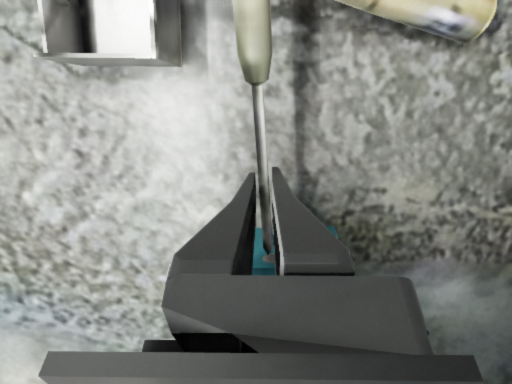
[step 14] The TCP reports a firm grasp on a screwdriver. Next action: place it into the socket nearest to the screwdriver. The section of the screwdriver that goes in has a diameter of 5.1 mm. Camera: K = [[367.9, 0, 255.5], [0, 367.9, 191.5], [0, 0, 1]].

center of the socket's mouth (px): (273, 258)
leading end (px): (268, 254)
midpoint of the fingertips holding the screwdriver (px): (263, 179)
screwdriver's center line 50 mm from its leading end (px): (262, 169)
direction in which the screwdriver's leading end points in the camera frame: [0.07, 0.87, 0.50]
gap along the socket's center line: 2.1 mm
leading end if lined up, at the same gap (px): (273, 254)
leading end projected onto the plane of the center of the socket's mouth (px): (268, 258)
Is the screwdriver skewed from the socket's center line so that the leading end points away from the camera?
yes
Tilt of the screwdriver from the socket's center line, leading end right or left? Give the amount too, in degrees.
0°
